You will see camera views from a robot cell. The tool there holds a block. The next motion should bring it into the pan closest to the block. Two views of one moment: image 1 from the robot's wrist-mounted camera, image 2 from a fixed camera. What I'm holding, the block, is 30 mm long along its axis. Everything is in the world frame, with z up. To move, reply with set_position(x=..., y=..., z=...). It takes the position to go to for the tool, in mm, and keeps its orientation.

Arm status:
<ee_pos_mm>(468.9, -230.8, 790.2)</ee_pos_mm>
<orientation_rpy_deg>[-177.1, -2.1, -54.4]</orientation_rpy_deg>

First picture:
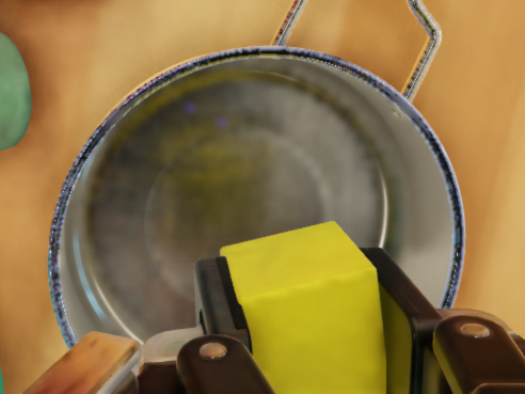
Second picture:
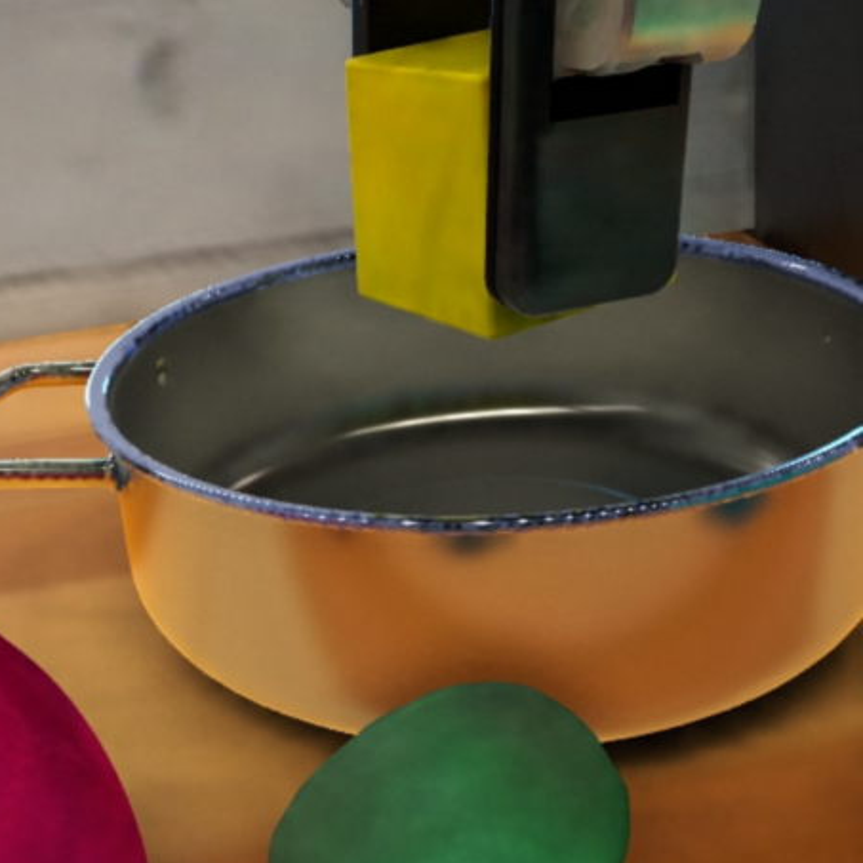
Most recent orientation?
[-177.1, -2.1, -54.4]
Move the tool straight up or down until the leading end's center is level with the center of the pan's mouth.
set_position(x=468.9, y=-230.8, z=786.2)
